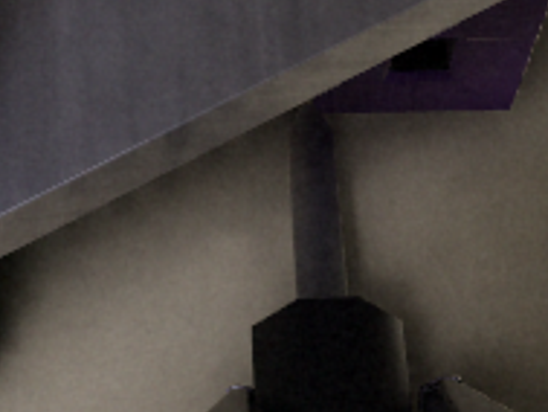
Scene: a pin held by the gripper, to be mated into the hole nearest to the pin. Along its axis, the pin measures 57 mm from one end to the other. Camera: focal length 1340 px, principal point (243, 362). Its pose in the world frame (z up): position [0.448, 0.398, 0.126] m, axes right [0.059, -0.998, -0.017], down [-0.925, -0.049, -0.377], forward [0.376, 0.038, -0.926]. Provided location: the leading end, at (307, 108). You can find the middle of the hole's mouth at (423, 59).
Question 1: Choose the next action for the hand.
Tilt the pin's back end 11.2° further from the camera, pivoting on its leading end. Shift the pin 12.3 mm to the right and 5.8 mm nearer to the camera. Then slide it straight in.
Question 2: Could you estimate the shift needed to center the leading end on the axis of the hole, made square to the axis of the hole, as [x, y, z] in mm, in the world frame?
[0.8, -11.6, 7.0]
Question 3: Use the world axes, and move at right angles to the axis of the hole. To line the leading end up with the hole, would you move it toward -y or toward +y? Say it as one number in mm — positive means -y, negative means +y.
11.6
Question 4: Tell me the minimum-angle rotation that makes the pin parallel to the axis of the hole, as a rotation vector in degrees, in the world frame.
[1, -11, -1]
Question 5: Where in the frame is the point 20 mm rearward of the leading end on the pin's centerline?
(319, 259)
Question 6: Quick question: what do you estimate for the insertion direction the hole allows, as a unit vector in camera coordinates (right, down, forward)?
[-0.02, -0.93, 0.36]
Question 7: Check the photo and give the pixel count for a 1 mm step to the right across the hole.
9.9
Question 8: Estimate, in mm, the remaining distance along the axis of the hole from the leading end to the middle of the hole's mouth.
1.1 mm
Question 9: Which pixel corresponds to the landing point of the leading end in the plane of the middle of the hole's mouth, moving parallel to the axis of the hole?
(307, 99)
